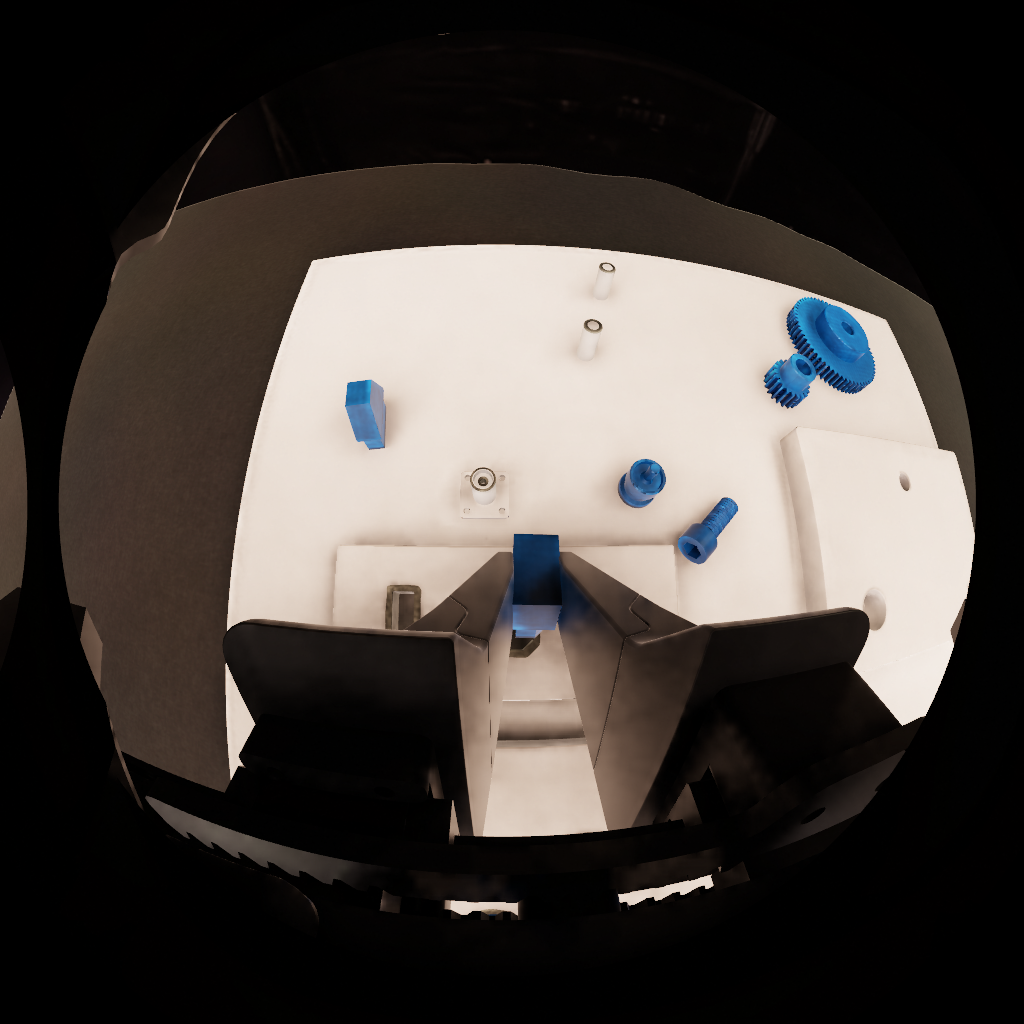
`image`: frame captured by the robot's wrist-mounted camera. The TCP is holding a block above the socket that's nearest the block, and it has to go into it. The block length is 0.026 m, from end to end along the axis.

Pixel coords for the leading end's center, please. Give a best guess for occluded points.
(530, 611)

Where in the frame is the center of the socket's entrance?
(518, 621)

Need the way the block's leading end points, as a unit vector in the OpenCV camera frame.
[-0.02, 0.63, 0.78]

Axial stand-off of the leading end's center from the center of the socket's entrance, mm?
Can't tell exactly from nearly end-on: about 0 to 14 mm. A look from the side would settle it.

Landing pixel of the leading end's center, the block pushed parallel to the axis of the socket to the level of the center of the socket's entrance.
(529, 612)

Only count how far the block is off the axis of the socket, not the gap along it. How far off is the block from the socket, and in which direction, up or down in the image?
3 mm up

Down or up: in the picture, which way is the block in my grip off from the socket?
up

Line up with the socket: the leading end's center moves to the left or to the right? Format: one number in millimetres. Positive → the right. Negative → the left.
-4

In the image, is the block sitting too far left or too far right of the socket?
Right

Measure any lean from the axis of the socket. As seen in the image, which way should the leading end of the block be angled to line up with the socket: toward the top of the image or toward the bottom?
top

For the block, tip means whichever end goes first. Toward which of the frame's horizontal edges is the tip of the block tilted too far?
Toward the bottom edge
